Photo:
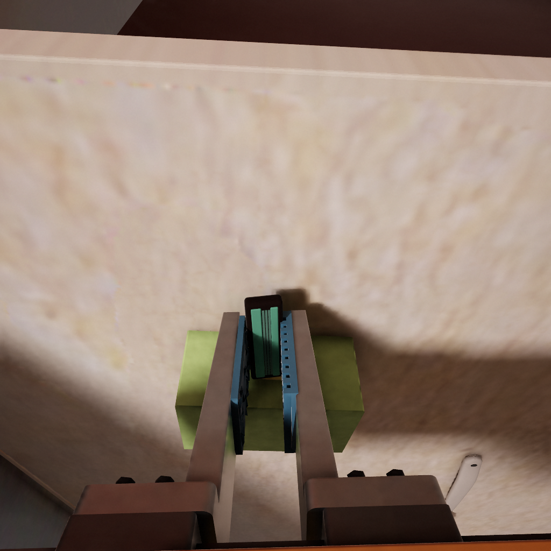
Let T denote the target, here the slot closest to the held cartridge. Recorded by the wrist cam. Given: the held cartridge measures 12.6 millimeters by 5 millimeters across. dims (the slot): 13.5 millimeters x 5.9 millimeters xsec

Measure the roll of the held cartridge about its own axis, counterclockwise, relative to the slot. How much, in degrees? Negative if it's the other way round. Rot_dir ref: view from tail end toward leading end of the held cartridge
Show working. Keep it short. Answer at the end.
Across its leading end, its midline runs from (251, 376) to (283, 372)
Matched to the slot, that would run from (251, 374) to (283, 374)
So it's rolled about 6° counterclockwise
Answer: 6
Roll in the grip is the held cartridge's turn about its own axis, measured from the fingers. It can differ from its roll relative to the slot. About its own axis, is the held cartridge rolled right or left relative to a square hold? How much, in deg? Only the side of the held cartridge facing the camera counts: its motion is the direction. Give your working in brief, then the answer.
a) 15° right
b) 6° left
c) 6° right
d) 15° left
Across its leading end, its midline runs from (251, 376) to (283, 372)
Square in the fingers, that would run from (251, 374) to (283, 373)
So it's rolled about 6° right
Answer: c
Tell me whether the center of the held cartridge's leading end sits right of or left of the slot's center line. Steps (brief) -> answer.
Leading end at (267, 374), slot at (276, 372)
Gap along the axis ≈ 3.4 mm
Pushed straight in, it lands at (266, 378)
Its miss has a component of 8.5 px left
Scale that way ≈ 2.51 px/mm
Offset = 8.5 / 2.51 = 3.4 mm
Answer: Left
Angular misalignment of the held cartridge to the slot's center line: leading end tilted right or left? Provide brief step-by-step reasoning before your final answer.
Leading end at (267, 374)
30 mm back along its center line: (264, 320)
If it were straight, that would be at (273, 329)
The difference has a component of 10.4 px left
At about 2.94 px/mm, that's 10.4 / 2.94 = 3.5 mm
Its tail end leans asin(3.5 / 30) = 7° that way, so its leading end points right
Answer: Right
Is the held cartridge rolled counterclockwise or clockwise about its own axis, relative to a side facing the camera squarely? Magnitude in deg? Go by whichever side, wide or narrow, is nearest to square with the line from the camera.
Counterclockwise, 4°
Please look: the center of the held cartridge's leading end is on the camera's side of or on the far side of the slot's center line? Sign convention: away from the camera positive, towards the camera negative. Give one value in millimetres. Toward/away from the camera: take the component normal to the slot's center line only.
-3.4
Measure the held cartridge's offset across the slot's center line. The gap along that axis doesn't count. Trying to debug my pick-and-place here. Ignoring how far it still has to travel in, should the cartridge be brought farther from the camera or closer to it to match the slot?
Farther
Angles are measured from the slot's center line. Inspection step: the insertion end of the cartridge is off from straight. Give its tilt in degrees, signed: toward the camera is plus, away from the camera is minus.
7°
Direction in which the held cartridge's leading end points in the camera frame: [0.02, 0.77, 0.64]
